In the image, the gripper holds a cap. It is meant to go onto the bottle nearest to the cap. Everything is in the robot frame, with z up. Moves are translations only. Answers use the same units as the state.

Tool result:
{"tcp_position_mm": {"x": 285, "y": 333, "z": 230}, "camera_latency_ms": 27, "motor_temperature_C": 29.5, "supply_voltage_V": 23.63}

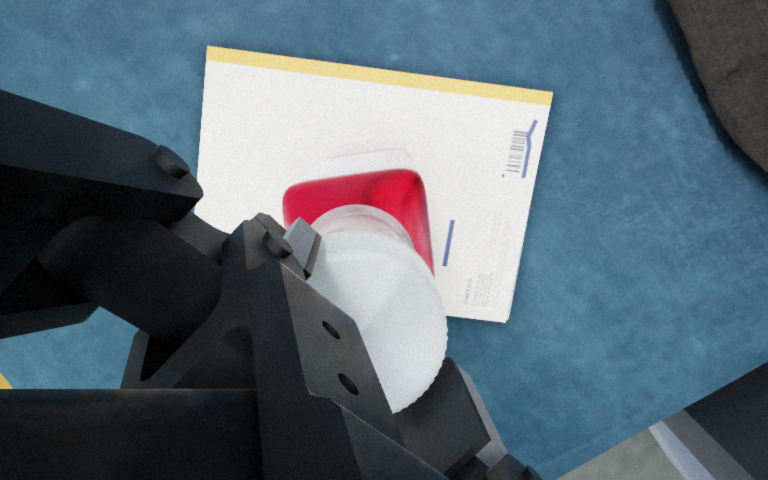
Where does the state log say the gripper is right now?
{"x": 285, "y": 333, "z": 230}
